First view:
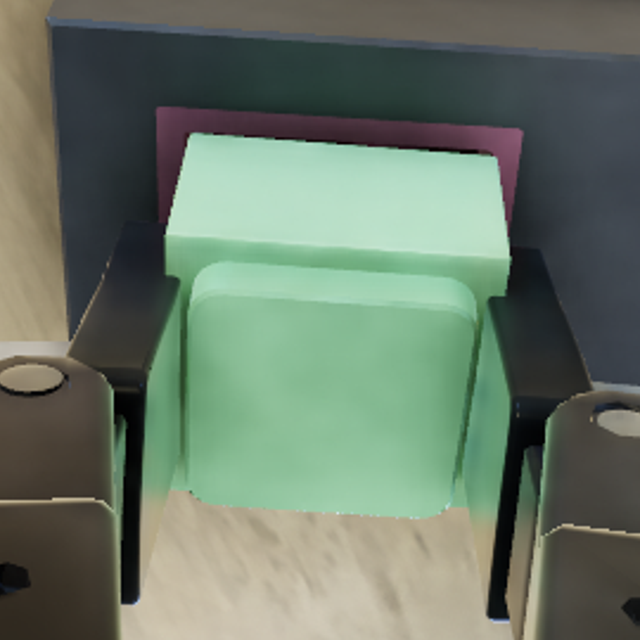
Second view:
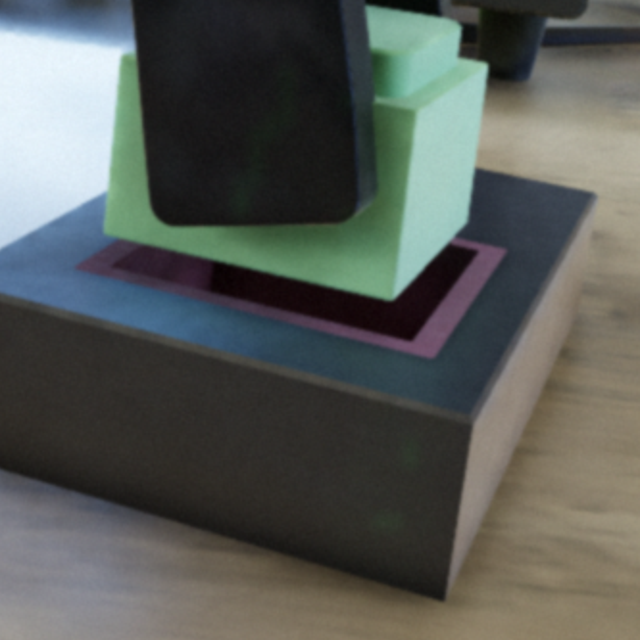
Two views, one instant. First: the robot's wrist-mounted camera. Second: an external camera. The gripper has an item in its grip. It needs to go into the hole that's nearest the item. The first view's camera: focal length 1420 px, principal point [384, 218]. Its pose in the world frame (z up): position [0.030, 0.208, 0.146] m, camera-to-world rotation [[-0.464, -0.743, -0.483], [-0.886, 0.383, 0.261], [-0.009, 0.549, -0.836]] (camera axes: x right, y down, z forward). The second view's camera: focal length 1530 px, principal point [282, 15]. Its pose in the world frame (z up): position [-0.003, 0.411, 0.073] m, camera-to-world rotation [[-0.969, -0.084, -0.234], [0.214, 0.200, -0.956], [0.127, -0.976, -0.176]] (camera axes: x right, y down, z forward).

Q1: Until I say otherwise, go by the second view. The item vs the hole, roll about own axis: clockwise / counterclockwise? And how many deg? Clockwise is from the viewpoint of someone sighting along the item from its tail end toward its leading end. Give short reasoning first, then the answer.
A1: Across its leading end, its midline runs from [165, 200] to [433, 260]
Matched to the hole, that would run from [163, 201] to [434, 259]
So it's rolled about 1° clockwise
So: Clockwise, 1°

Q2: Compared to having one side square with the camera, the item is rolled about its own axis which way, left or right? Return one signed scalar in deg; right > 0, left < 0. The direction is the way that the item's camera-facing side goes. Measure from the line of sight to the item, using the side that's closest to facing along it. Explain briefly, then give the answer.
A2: Across its leading end, its midline runs from [165, 200] to [433, 260]
Square to the camera, that would run from [153, 211] to [438, 247]
So it's rolled about 18° left
So: -18

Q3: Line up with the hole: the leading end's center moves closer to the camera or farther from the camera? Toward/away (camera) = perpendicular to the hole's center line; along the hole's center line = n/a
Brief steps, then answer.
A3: The second view: leading end at [295, 229], hole at [305, 258]
The first view: leading end at [333, 269], hole at [331, 266]
Let g be the gap along the axis, d the offset away from the second view's camera, and s the offset to the right in the second view
s ≈ -1.6 mm
In the second view it looks 3.0 mm out along the axis: 0.95 g + 0.33 d = 3.0
In the first view it looks 0.2 mm across the axis (right is positive): 0.96 d + 0.28 s = 0.2
Solving: g = 2.9 mm, d = 0.7 mm
So: Closer
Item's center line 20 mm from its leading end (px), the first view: [327, 387]
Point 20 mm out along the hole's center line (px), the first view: [323, 383]
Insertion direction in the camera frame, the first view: [0.01, -0.55, 0.84]
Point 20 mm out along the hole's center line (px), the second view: [330, 81]
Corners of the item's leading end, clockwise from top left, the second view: [101, 235], [218, 170], [467, 223], [393, 303]
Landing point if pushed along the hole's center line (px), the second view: [291, 254]
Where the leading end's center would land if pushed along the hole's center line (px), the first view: [334, 254]

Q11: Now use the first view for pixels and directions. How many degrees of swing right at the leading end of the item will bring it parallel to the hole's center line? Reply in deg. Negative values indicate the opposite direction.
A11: 0

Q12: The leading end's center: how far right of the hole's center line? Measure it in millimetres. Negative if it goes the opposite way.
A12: 0.2

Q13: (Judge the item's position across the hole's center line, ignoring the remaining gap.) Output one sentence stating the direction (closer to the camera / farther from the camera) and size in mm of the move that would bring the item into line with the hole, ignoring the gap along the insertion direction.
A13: Move it 1.7 mm farther from the camera.

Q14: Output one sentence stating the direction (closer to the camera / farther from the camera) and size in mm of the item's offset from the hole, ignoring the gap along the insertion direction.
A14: The item is 1.7 mm closer to the camera.
